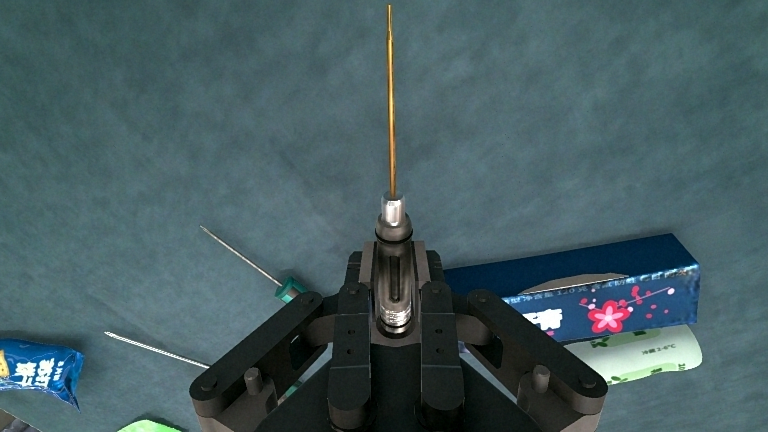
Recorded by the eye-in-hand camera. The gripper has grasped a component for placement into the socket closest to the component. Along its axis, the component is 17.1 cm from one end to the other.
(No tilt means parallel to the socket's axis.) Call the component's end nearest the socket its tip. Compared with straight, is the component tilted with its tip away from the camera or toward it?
It's tilted with its tip away from the camera.
